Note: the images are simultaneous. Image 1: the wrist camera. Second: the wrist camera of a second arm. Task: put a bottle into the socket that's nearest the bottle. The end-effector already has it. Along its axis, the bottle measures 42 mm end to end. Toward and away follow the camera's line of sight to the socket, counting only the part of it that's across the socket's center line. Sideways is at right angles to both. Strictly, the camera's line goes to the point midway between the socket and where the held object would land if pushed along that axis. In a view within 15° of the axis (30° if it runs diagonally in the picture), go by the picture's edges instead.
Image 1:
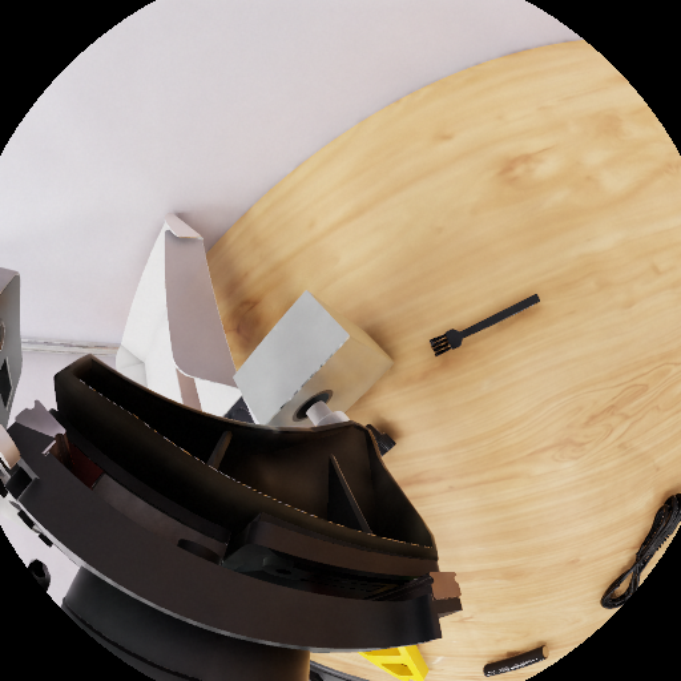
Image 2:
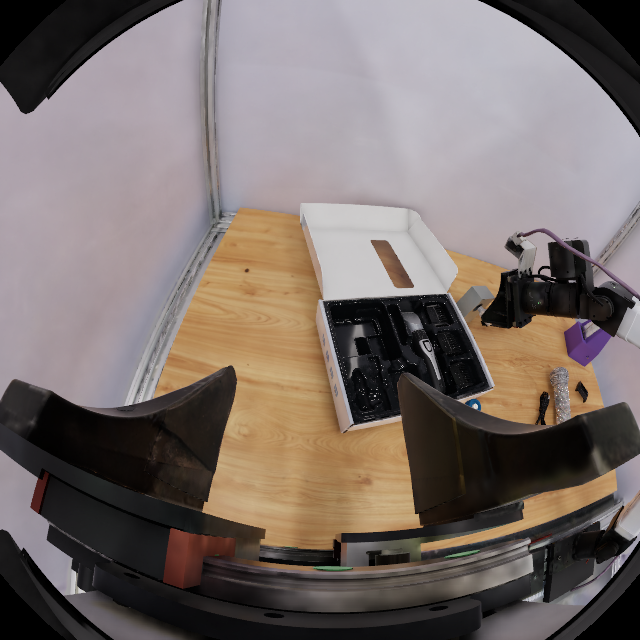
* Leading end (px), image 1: [315, 408]
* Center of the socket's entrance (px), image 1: [313, 406]
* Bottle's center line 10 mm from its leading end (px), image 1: [326, 421]
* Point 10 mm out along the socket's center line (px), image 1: [323, 420]
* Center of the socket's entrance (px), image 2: [477, 307]
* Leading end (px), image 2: [479, 307]
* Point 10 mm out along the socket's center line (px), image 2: [480, 311]
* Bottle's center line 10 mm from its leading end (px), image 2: [482, 311]
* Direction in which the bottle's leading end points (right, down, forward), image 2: [-0.41, -0.76, 0.50]
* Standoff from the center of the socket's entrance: 2.6 mm
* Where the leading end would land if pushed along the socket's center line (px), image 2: [478, 306]
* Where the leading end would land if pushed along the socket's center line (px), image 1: [312, 404]
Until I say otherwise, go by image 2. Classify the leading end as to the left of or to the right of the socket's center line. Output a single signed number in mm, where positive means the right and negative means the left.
+2.7
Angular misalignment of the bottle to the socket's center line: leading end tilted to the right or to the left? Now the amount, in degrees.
3° left
